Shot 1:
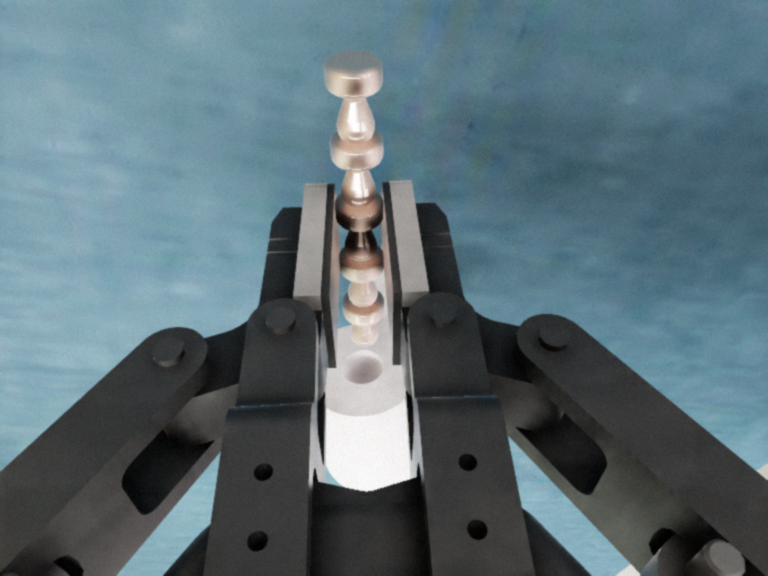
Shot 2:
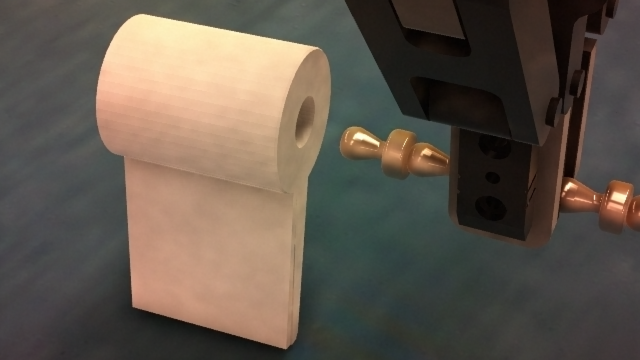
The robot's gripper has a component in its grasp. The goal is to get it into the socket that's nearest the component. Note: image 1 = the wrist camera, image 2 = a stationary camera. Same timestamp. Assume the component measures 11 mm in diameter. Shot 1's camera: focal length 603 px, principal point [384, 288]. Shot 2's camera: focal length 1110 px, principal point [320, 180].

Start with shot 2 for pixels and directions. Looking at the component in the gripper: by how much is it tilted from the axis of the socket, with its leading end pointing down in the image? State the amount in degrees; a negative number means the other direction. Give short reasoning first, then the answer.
Leading end at [343, 140]
50 mm back along its center line: [561, 194]
If it were straight, that would be at [564, 188]
The difference has a component of 6.4 px down in the image
At about 4.72 px/mm, that's 6.4 / 4.72 = 1.4 mm
Its tail end leans asin(1.4 / 50) = 2° that way, so its leading end points up in the image
Answer: -2
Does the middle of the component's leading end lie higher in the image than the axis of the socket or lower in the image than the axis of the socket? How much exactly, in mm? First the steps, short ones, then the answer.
Leading end at [343, 140], socket at [305, 121]
Gap along the axis ≈ 9.8 mm
Pushed straight in, it lands at [303, 132]
Its miss has a component of 10.8 px down in the image
Scale that way ≈ 4.38 px/mm
Offset = 10.8 / 4.38 = 2.5 mm
Answer: lower, 2.5 mm
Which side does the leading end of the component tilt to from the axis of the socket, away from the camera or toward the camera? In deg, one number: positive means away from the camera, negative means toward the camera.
3
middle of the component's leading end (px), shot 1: [364, 339]
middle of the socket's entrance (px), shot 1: [362, 366]
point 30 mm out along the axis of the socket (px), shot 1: [352, 294]
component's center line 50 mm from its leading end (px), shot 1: [358, 193]
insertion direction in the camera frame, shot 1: [0.06, 0.71, 0.71]
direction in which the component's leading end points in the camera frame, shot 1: [0.00, 0.70, 0.71]
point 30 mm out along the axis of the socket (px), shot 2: [431, 148]
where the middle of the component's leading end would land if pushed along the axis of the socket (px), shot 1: [367, 360]
